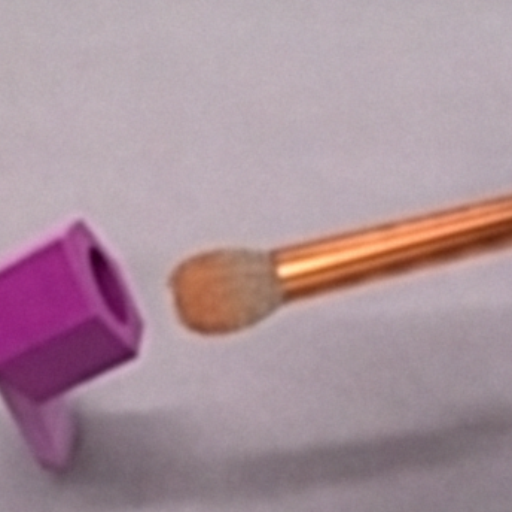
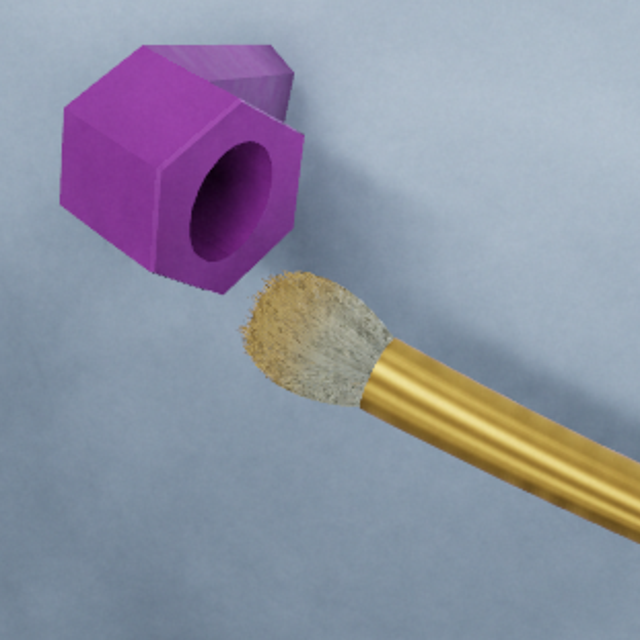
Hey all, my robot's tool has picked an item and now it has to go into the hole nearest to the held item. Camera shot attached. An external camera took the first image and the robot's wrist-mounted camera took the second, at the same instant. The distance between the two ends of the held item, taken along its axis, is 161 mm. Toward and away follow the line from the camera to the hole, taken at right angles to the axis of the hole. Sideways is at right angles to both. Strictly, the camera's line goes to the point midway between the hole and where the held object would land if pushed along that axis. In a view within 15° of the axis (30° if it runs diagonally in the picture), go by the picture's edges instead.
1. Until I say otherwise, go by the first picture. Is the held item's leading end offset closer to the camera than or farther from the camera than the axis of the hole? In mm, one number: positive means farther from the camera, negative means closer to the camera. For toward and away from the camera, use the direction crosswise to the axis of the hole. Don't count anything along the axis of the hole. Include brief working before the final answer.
The first picture: leading end at (167, 302), hole at (108, 284)
The second picture: leading end at (251, 300), hole at (231, 202)
Let g be the gap along the axis, d the offset away from the first picture's camera, and s the offset downward in the first picture
s ≈ 6.1 mm
In the first picture it looks 6.1 mm out along the axis: 0.96 g + 0.28 d - 0.01 s = 6.1
In the second picture it looks 7.9 mm across the axis (down is positive): -0.77 d + 0.63 s = 7.9
Solving: g = 8.0 mm, d = -5.3 mm
So: -5.3
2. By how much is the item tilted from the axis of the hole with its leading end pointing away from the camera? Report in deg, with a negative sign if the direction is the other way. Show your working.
If it were straight, the item would be seen about 79° from end-on
It's seen about 93° from end-on
Its tail end leans 93 - 79 = 14° farther from the camera, so its leading end points closer to the camera
So: -14
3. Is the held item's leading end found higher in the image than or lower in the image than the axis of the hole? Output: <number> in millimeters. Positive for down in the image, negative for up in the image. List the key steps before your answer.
Leading end at (167, 302), hole at (108, 284)
Gap along the axis ≈ 7.9 mm
Pushed straight in, it lands at (118, 326)
Its miss has a component of 41.7 px down in the image
Scale that way ≈ 6.81 px/mm
Offset = 41.7 / 6.81 = 6.1 mm
So: 6.1
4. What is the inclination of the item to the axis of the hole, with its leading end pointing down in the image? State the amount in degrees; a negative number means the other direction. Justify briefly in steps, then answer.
Leading end at (167, 302)
30 mm back along its center line: (374, 253)
If it were straight, that would be at (374, 199)
The difference has a component of 52.9 px down in the image
At about 7.45 px/mm, that's 52.9 / 7.45 = 7.1 mm
Its tail end leans asin(7.1 / 30) = 14° that way, so its leading end points up in the image
So: -14
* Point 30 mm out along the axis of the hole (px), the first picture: (292, 189)
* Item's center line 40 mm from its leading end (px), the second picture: (598, 482)
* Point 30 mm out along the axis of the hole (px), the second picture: (443, 325)
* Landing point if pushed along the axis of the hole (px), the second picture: (203, 268)
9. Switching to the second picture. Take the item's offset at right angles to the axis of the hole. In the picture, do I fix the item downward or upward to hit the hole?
Fix it upward in the picture.
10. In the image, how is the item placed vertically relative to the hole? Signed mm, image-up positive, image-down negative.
-7.8 mm
